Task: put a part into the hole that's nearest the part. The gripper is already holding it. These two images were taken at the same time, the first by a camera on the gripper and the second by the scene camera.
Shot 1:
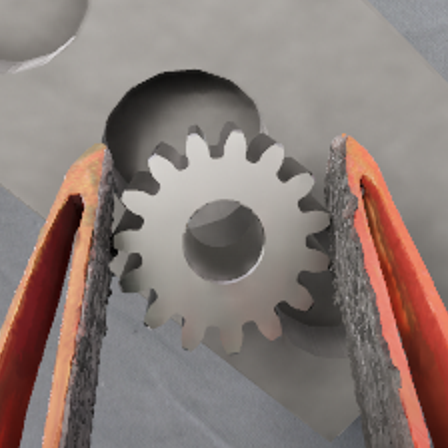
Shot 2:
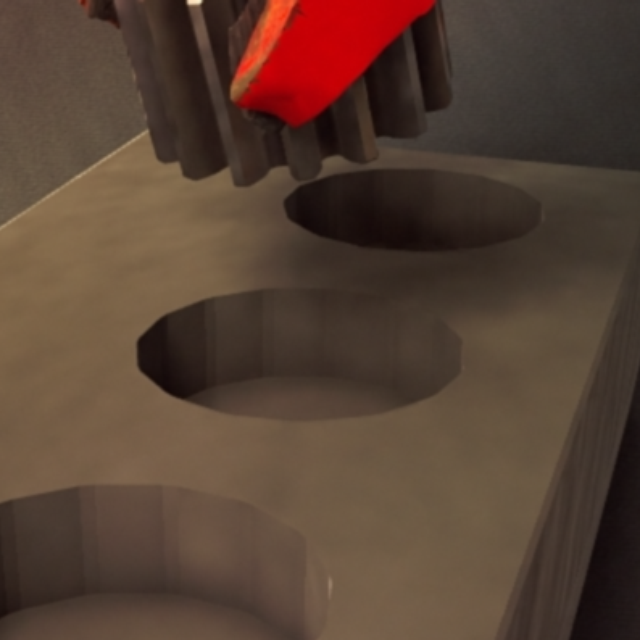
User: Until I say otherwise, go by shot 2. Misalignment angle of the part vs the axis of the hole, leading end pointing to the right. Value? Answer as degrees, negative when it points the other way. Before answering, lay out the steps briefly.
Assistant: Leading end at [303, 113]
10 mm back along its center line: [288, 45]
If it were straight, that would be at [303, 40]
The difference has a component of 15.4 px to the left
At about 7.43 px/mm, that's 15.4 / 7.43 = 2.1 mm
Its rear end leans asin(2.1 / 10) = 12° that way, so its leading end points to the right
=> +12
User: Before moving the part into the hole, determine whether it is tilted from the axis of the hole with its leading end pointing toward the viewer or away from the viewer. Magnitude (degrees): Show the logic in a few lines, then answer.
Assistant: If it were straight, the part would be seen about 75° from end-on
It's seen about 67° from end-on
Its rear end leans 75 - 67 = 8° toward the viewer, so its leading end points away from the viewer
=> away, 8°
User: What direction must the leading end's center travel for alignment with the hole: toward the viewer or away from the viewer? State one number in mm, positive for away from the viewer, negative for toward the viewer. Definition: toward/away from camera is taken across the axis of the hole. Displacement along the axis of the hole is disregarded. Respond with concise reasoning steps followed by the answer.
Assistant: Shot 2: leading end at [303, 113], hole at [301, 347]
Shot 1: leading end at [218, 213], hole at [185, 150]
Let g be the gap along the axis, d the offset away from shot 2's camera, and s the offset to the right in shot 2
s ≈ 0.1 mm
In shot 2 it looks 32.3 mm out along the axis: 0.92 g + 0.4 d = 32.3
In shot 1 it looks 6.2 mm across the axis (right is positive): 0.86 d - 0.52 s = 6.2
Solving: g = 31.9 mm, d = 7.3 mm
=> -7.3
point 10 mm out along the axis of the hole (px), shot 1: [187, 164]
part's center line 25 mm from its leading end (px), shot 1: [223, 241]
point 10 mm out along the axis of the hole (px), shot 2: [301, 282]
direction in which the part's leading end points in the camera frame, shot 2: [0.20, 0.81, 0.55]
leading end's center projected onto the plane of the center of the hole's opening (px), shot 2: [301, 328]
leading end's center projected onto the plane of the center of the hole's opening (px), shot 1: [209, 160]
